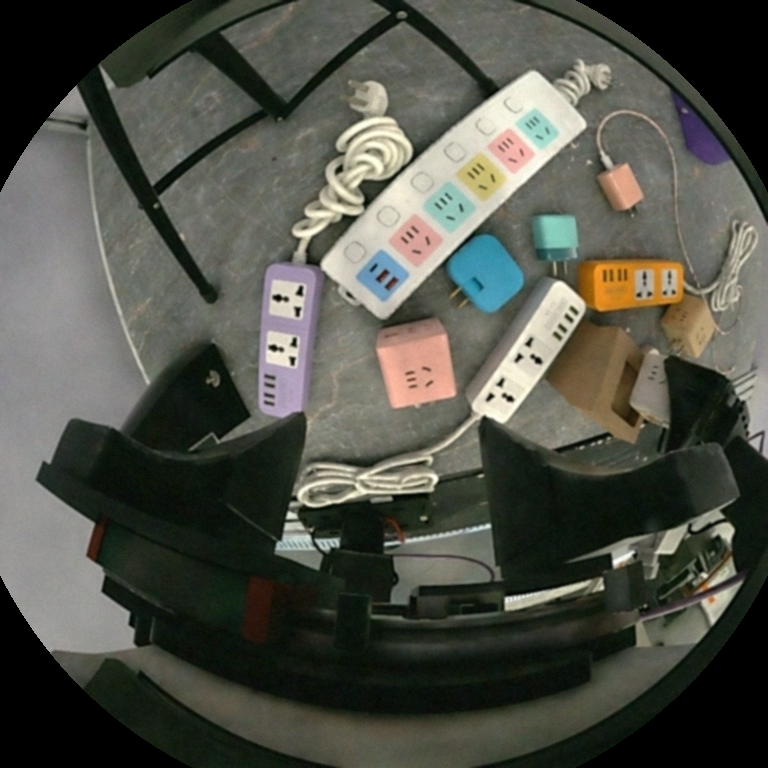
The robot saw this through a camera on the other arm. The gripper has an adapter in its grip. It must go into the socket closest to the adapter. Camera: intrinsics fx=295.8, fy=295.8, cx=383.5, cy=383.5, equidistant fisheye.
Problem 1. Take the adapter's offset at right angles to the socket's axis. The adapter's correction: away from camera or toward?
Toward the camera.
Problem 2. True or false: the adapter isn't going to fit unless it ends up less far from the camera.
True
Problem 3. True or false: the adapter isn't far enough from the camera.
False
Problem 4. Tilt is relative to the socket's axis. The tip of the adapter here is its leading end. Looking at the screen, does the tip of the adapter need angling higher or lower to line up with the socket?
Lower
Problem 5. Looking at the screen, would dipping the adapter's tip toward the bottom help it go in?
Yes
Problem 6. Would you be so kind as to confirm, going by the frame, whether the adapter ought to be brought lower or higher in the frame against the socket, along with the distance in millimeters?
Lower, 8 mm
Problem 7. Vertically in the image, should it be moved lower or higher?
Lower
